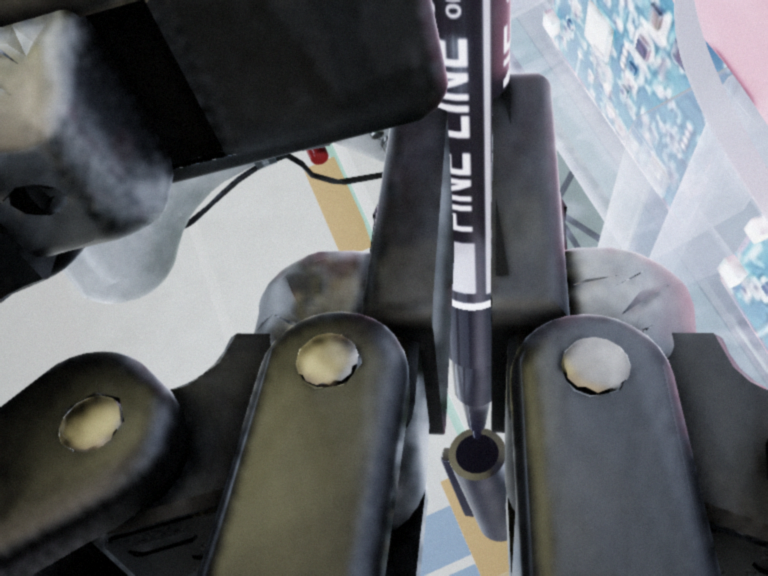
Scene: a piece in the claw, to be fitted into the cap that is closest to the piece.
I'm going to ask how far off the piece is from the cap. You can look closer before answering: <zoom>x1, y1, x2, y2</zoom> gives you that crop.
<zoom>400, 330, 570, 500</zoom>
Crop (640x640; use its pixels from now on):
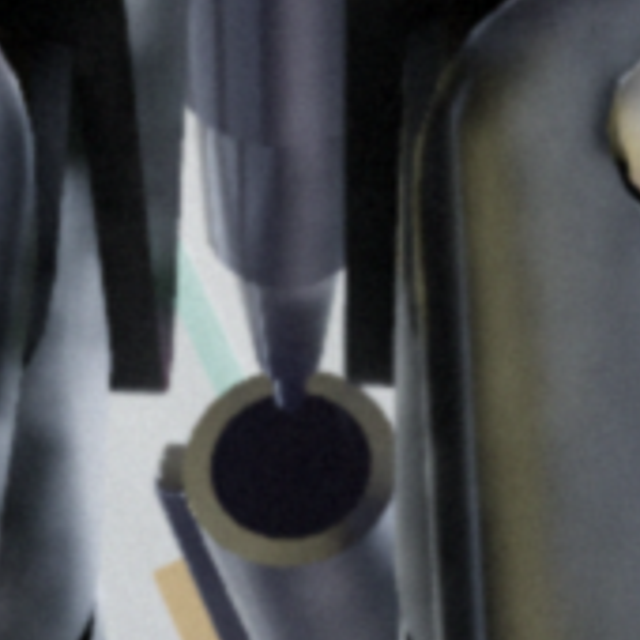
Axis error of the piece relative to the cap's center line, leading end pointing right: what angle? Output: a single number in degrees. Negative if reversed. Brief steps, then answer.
Leading end at (290, 407)
20 mm back along its center line: (283, 154)
If it were straight, that would be at (218, 190)
The difference has a component of 73.2 px right
At about 22.51 px/mm, that's 73.2 / 22.51 = 3.3 mm
Its rear end leans asin(3.3 / 20) = 9° that way, so its leading end points left
Final answer: -9
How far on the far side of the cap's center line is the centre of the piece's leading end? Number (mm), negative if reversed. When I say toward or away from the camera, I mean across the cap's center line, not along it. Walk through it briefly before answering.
Leading end at (290, 407), cap at (290, 464)
Gap along the axis ≈ 2.8 mm
Pushed straight in, it lands at (299, 434)
Its miss has a component of 25.8 px away from the camera
Scale that way ≈ 17.95 px/mm
Offset = 25.8 / 17.95 = 1.4 mm
Final answer: 1.4
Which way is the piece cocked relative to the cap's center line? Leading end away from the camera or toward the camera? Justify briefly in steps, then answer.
Leading end at (290, 407)
20 mm back along its center line: (283, 154)
If it were straight, that would be at (218, 190)
The difference has a component of 17.6 px away from the camera
At about 18.76 px/mm, that's 17.6 / 18.76 = 0.9 mm
Its rear end leans asin(0.9 / 20) = 3° that way, so its leading end points toward the camera
Final answer: Toward
